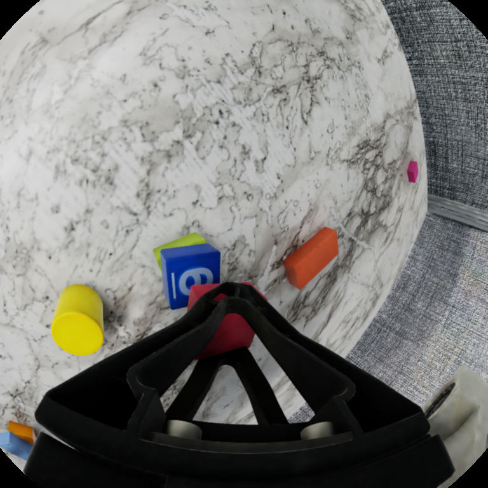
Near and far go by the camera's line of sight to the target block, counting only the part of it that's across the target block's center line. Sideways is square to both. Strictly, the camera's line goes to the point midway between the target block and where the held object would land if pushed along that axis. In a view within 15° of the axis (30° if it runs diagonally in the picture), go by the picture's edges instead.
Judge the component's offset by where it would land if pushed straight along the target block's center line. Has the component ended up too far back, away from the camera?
Yes

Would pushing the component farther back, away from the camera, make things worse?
Yes

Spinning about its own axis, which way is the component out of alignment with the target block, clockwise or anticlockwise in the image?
It's out clockwise.

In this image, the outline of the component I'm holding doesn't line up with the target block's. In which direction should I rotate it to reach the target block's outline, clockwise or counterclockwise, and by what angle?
Counterclockwise, 9.1°.

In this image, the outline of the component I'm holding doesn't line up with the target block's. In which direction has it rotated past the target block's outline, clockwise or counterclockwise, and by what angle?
Clockwise, 9.1°.

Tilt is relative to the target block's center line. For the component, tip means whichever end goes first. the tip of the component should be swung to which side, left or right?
left

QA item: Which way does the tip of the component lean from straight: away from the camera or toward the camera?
The tip leans 3.5° toward the camera.

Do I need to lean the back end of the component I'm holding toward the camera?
Yes.
